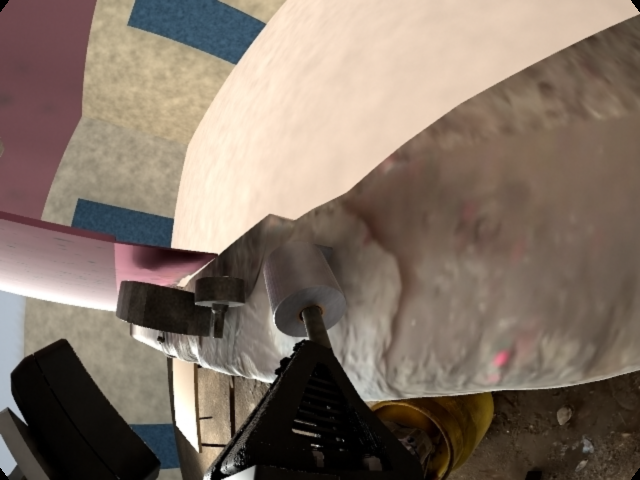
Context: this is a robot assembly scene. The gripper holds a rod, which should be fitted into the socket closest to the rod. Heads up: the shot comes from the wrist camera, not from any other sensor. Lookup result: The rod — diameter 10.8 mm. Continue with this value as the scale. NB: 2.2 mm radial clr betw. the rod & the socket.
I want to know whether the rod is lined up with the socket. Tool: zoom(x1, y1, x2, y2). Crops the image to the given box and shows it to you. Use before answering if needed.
zoom(270, 260, 370, 360)
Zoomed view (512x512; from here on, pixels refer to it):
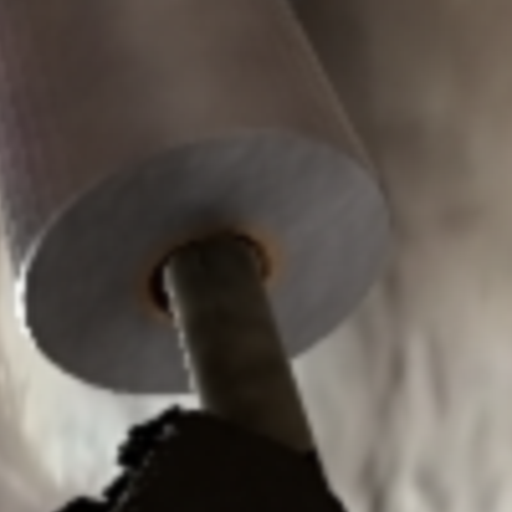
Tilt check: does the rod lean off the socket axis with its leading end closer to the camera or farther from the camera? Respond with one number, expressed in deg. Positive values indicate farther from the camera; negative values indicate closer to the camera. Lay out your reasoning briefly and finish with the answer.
If it were straight, the rod would be seen about 50° from end-on
It's seen about 51° from end-on
Its back end leans 51 - 50 = 1° farther from the camera, so its leading end points closer to the camera
Answer: -1
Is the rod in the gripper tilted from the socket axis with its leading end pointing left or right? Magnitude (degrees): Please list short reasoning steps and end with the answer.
Leading end at (209, 263)
20 mm back along its center line: (249, 400)
If it were straight, that would be at (258, 394)
The difference has a component of 10.8 px left
At about 9.33 px/mm, that's 10.8 / 9.33 = 1.2 mm
Its back end leans asin(1.2 / 20) = 3° that way, so its leading end points right
Answer: Right, 3°
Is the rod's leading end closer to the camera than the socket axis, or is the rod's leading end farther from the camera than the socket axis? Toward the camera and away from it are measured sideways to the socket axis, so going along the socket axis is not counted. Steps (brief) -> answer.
Leading end at (209, 263), socket at (210, 277)
Gap along the axis ≈ 3.6 mm
Pushed straight in, it lands at (201, 241)
Its miss has a component of 36.7 px closer to the camera
Scale that way ≈ 5.36 px/mm
Offset = 36.7 / 5.36 = 6.8 mm
Answer: Closer
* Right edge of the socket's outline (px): (270, 255)
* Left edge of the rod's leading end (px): (165, 276)
